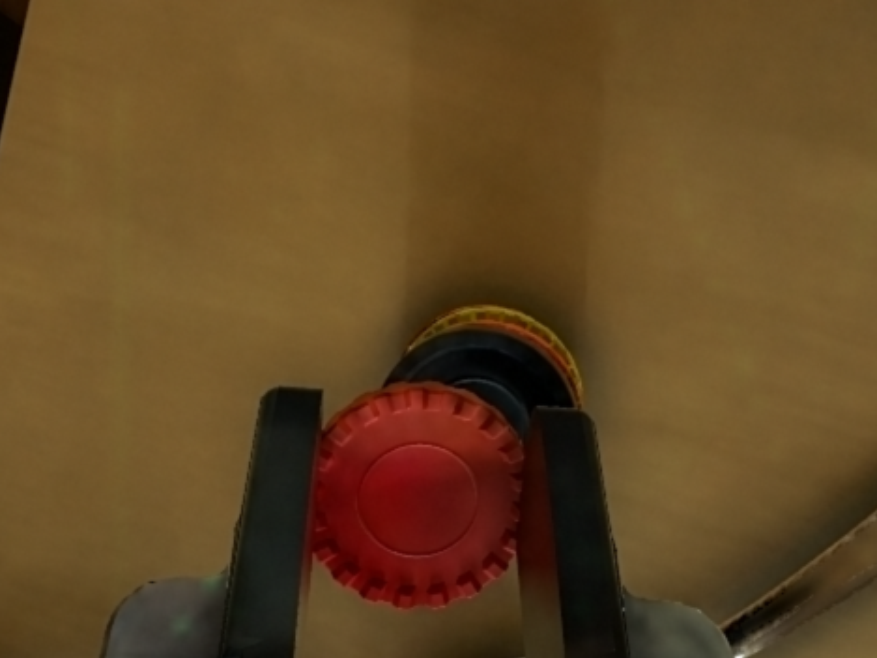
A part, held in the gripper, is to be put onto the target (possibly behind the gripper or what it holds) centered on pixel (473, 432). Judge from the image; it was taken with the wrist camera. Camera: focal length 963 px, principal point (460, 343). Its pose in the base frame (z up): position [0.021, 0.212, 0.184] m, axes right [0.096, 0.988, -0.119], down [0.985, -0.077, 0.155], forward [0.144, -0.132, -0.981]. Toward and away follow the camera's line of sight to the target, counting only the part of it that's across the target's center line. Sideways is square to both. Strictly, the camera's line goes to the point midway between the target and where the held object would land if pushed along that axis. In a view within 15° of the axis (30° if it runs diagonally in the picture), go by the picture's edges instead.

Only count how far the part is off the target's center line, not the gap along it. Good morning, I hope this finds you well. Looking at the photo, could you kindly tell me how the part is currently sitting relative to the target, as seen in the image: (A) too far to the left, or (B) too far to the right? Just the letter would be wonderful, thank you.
A
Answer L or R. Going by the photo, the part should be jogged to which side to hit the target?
R
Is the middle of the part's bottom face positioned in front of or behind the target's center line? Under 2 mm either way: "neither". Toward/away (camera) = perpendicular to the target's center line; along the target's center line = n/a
Behind
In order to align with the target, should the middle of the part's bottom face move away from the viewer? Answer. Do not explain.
No
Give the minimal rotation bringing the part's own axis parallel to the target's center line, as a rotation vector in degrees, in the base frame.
[11, -6, 0]
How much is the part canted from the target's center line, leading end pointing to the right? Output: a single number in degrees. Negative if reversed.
-12
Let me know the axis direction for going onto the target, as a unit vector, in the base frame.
[0.00, 0.00, -1.00]
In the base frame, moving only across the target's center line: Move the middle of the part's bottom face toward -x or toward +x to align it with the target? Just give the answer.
-x
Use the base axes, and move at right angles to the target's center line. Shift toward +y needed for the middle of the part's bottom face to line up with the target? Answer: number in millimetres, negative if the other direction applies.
7
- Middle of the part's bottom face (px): (417, 489)
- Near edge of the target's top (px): (519, 339)
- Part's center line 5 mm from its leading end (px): (419, 503)
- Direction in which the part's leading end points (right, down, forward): [-0.08, -0.24, 0.97]
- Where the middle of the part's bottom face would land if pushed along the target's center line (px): (433, 460)
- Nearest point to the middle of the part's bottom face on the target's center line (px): (462, 458)
